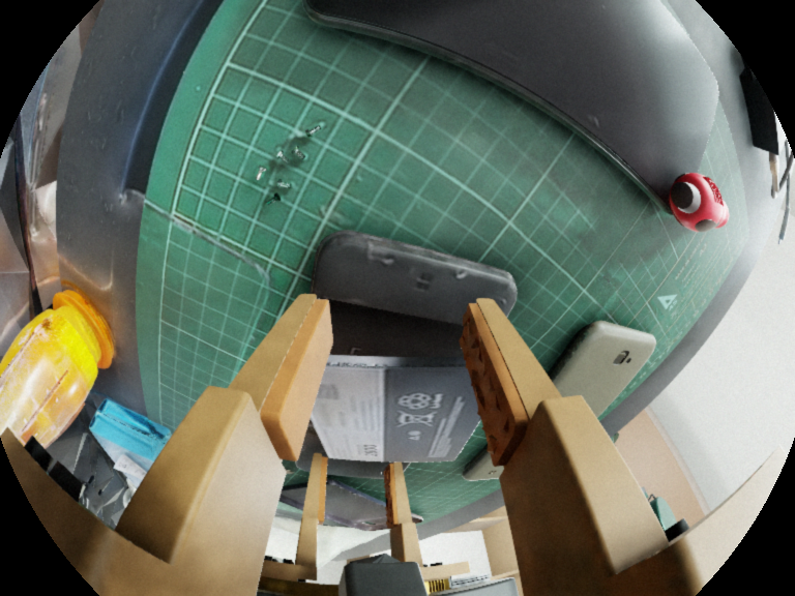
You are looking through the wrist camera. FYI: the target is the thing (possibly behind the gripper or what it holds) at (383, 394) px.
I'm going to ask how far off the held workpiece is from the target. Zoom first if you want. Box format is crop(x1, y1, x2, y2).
crop(270, 200, 630, 560)
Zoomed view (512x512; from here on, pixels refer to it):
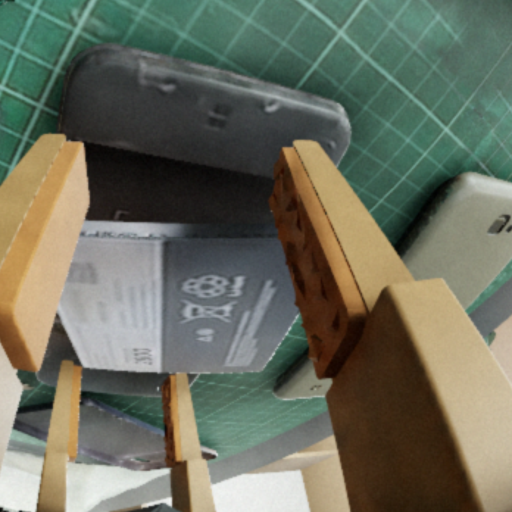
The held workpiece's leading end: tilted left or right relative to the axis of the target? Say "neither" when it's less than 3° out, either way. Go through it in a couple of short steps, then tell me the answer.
Leading end at (177, 314)
10 mm back along its center line: (176, 350)
If it were straight, that would be at (180, 348)
The difference has a component of 3.9 px left
At about 4.21 px/mm, that's 3.9 / 4.21 = 0.9 mm
Its back end leans asin(0.9 / 10) = 5° that way, so its leading end points right
Final answer: right
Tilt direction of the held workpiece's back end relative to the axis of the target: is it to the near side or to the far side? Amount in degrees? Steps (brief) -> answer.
If it were straight, the held workpiece would be seen about 57° from end-on
It's seen about 64° from end-on
Its back end leans 64 - 57 = 7° to the far side, so its leading end points to the near side
Final answer: far side, 7°
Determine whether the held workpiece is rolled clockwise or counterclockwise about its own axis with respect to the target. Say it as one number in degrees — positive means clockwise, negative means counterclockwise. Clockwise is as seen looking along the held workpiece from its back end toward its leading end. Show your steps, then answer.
Across its leading end, its midline runs from (61, 306) to (291, 312)
Matched to the target, that would run from (60, 293) to (281, 324)
So it's rolled about 14° counterclockwise
Final answer: -14
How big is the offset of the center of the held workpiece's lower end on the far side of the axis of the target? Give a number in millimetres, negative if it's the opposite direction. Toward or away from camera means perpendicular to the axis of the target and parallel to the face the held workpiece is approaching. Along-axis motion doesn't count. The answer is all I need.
-4.0
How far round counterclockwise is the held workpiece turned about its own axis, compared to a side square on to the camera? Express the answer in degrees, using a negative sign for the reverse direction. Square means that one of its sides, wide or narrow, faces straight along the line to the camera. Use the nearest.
-2
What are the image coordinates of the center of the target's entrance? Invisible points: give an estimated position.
(160, 276)
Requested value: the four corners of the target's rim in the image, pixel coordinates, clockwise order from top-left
(67, 137), (321, 186), (214, 350), (44, 331)
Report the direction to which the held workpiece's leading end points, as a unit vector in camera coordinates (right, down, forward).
[0.01, -0.64, 0.77]
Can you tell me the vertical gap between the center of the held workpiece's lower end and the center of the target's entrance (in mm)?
16.0 mm
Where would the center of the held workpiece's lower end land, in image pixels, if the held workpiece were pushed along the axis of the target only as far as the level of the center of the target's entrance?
(172, 266)
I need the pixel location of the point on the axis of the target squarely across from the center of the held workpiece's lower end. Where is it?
(163, 323)
